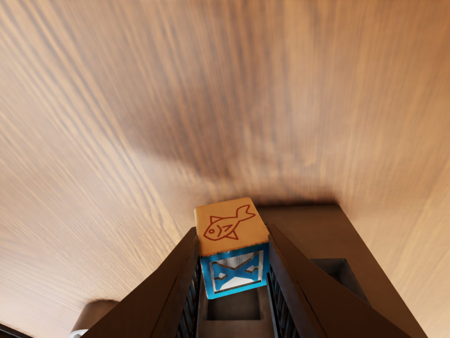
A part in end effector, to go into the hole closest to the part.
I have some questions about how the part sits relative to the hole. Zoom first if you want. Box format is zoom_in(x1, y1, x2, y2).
zoom_in(160, 158, 340, 338)
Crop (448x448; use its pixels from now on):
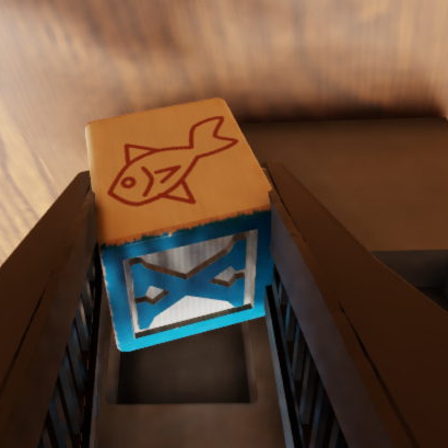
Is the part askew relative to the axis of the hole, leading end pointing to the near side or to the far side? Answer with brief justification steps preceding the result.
If it were straight, the part would be seen about 30° from end-on
It's seen about 35° from end-on
Its rear end leans 35 - 30 = 5° to the far side, so its leading end points to the near side
Answer: Near side
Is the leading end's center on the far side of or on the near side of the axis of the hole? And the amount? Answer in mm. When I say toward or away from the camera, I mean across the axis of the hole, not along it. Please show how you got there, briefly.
Leading end at (179, 262), hole at (179, 320)
Gap along the axis ≈ 20.3 mm
Pushed straight in, it lands at (182, 310)
Its miss has a component of 10.2 px to the far side
Scale that way ≈ 4.57 px/mm
Offset = 10.2 / 4.57 = 2.2 mm
Answer: Far side, 2.2 mm
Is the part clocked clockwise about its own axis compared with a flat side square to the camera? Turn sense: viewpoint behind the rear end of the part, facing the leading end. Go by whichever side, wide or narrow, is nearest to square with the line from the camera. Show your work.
Across its leading end, its midline runs from (109, 279) to (245, 246)
Square to the camera, that would run from (108, 266) to (249, 258)
So it's rolled about 11° counterclockwise
Answer: No
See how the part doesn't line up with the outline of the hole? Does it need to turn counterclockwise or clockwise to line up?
clockwise
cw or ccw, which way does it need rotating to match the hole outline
cw
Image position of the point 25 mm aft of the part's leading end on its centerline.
(173, 176)
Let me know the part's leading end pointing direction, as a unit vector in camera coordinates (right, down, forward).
[0.06, 0.87, 0.49]
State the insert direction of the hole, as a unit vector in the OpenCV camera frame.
[0.06, 0.83, 0.56]
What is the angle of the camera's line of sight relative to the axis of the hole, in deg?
24°
